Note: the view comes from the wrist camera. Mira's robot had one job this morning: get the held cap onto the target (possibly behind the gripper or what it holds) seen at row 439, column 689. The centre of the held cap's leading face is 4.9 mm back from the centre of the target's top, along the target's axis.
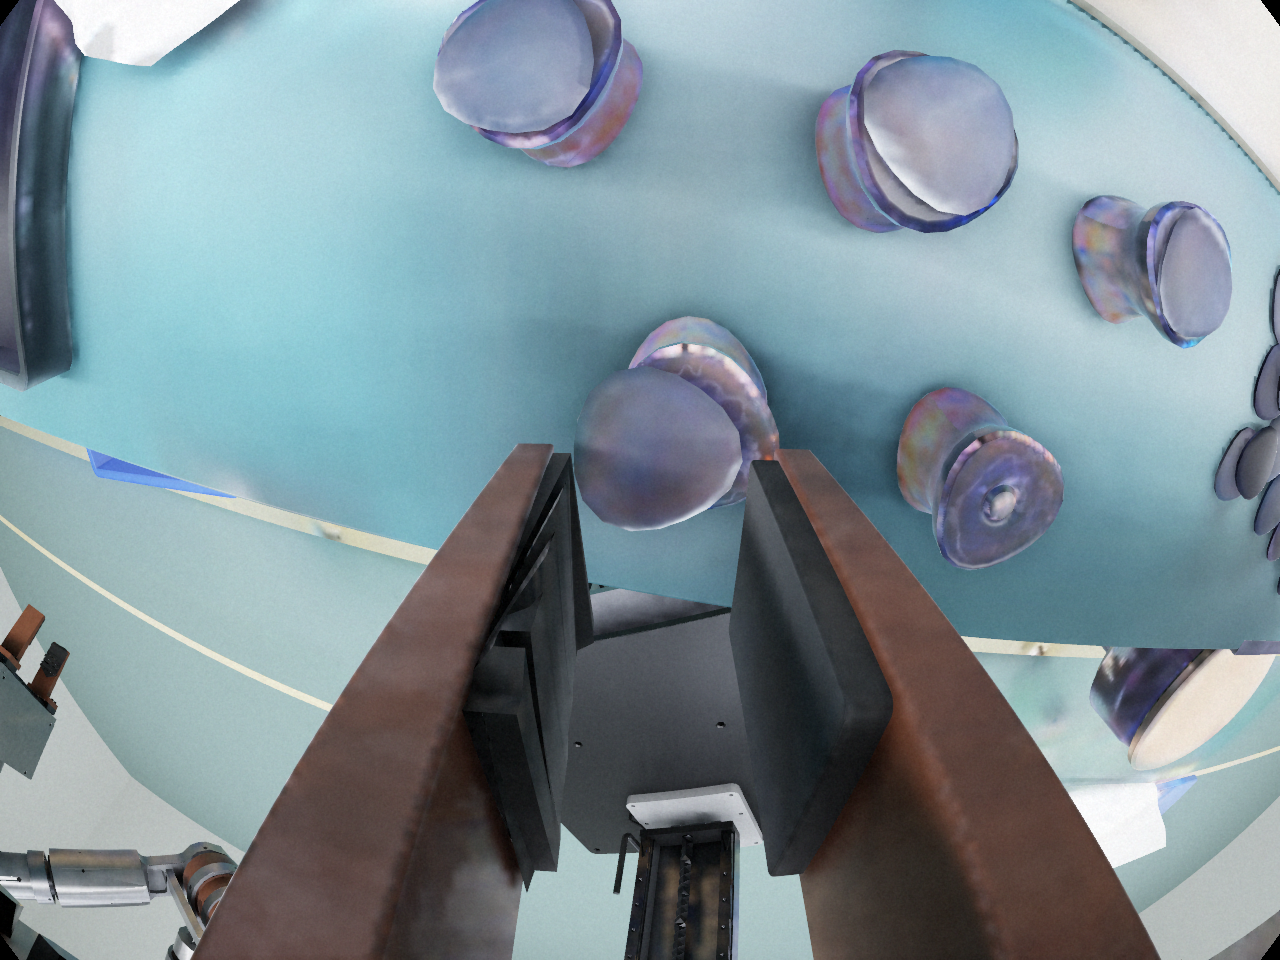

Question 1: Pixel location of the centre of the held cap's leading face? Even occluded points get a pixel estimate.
(653, 451)

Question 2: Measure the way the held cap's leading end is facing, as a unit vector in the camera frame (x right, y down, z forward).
[0.00, -0.33, 0.94]

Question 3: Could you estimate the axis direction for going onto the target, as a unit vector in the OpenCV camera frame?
[0.11, -0.44, 0.89]

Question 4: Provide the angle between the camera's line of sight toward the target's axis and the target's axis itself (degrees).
22

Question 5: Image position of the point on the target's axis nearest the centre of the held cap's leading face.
(687, 454)

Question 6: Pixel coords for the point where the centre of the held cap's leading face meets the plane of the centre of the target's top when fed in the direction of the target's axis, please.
(656, 436)

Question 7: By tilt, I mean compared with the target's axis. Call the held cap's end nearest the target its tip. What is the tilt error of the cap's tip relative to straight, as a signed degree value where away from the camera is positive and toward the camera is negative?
+7°

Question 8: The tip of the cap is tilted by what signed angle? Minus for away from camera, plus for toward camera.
-7°

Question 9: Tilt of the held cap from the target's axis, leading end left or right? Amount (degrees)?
5° left

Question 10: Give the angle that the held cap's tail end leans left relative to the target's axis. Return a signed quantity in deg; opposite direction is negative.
-5
